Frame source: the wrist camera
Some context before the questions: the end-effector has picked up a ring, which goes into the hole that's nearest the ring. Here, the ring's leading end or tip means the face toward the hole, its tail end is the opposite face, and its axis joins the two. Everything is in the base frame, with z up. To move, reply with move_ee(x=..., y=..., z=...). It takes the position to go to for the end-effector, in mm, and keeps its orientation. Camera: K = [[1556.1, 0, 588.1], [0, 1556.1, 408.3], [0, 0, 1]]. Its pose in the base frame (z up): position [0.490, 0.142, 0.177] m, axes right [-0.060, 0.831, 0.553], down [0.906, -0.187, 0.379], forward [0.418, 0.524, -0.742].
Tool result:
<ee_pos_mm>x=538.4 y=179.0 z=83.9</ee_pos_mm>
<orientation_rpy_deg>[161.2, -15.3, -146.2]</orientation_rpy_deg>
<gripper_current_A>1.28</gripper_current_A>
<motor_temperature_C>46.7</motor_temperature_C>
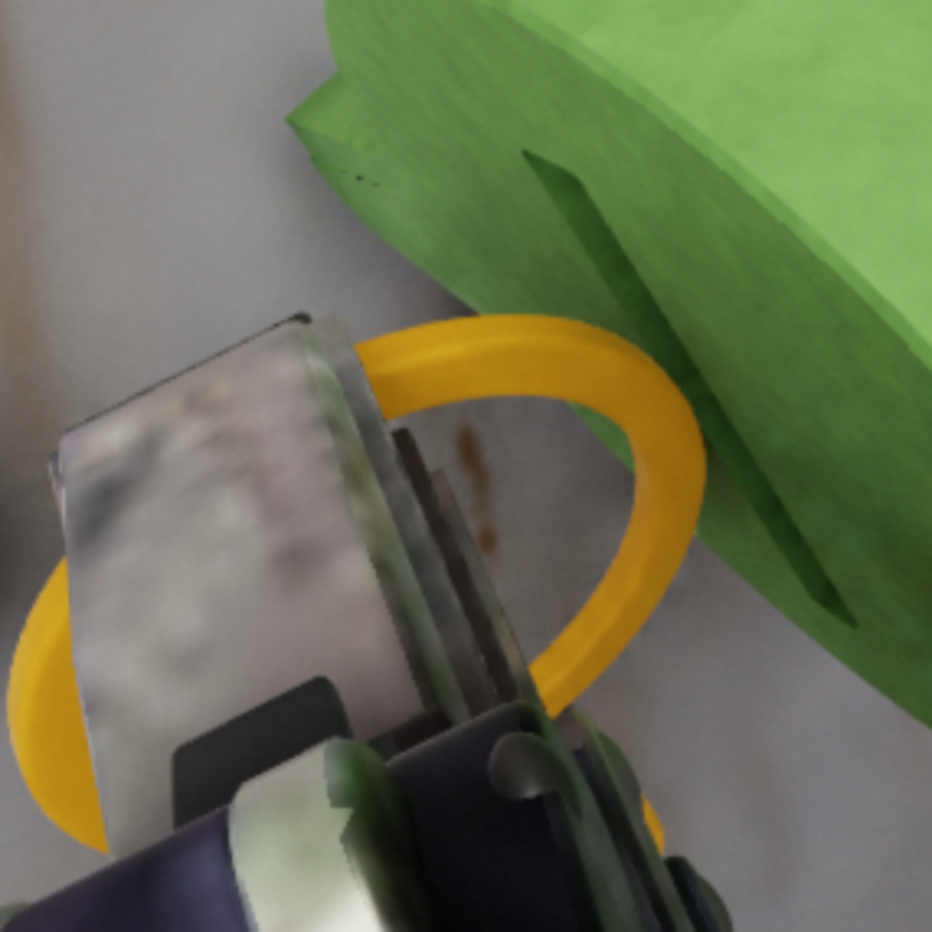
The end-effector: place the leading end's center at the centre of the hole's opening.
move_ee(x=539.2, y=180.4, z=85.9)
